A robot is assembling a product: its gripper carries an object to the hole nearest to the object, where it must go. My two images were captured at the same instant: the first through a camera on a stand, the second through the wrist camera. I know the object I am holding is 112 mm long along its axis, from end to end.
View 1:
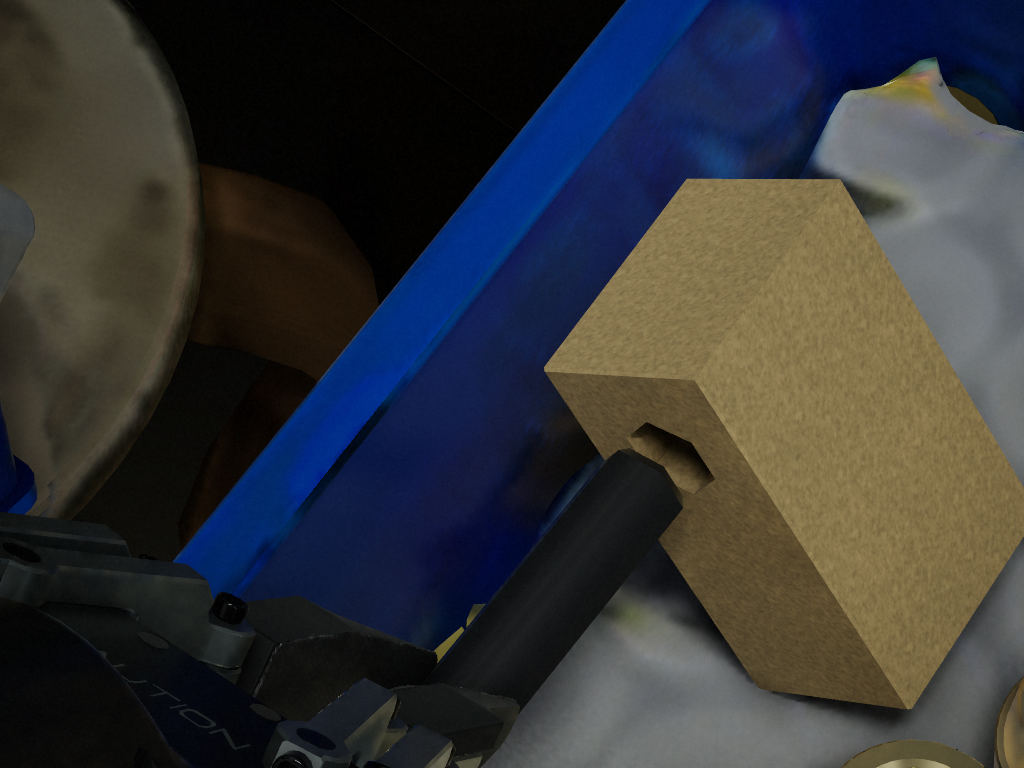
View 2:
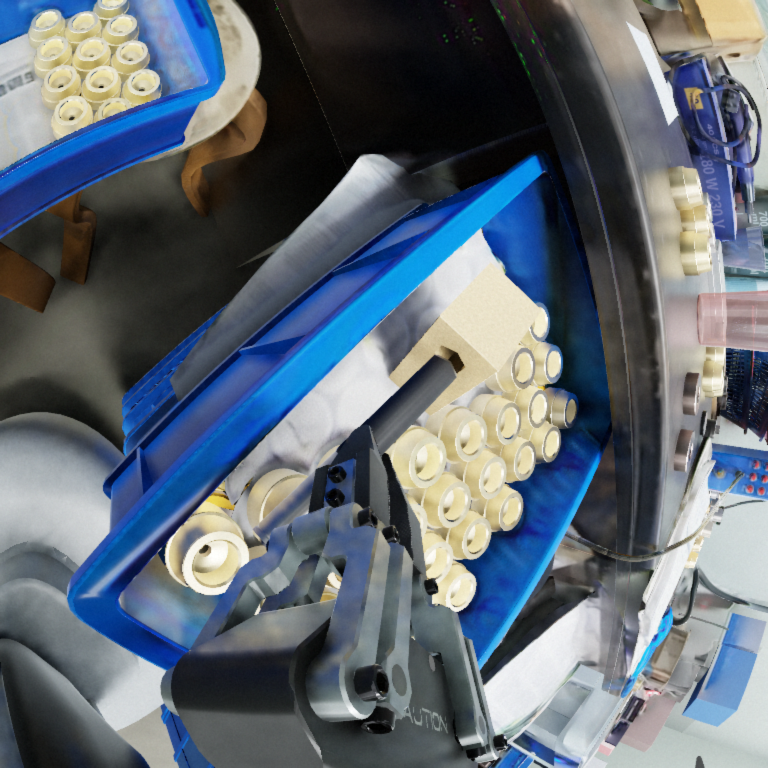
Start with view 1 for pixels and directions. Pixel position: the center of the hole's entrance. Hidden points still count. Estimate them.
[670, 458]
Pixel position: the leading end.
[648, 477]
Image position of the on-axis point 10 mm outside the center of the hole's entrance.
[640, 500]
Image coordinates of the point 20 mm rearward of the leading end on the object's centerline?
[580, 560]
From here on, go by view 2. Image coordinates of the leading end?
[444, 366]
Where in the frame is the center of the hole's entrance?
[449, 359]
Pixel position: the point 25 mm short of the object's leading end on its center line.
[410, 400]
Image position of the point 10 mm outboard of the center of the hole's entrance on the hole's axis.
[438, 373]
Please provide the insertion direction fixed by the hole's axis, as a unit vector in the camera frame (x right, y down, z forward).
[0.62, -0.67, 0.41]
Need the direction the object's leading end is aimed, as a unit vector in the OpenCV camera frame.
[0.66, -0.62, 0.42]
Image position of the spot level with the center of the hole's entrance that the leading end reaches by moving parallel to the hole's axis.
[451, 358]
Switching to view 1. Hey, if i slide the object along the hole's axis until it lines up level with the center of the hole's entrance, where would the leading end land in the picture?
[666, 451]
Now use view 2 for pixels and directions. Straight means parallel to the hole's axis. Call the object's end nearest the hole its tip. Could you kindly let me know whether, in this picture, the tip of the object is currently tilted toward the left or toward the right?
The tip is tilted toward the right.
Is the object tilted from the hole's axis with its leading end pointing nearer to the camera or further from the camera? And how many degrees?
Further, 0.9°
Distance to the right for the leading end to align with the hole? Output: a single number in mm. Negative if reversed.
-0.2
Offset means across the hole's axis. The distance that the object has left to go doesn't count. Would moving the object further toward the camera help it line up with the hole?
No
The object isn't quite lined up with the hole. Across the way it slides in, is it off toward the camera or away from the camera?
toward
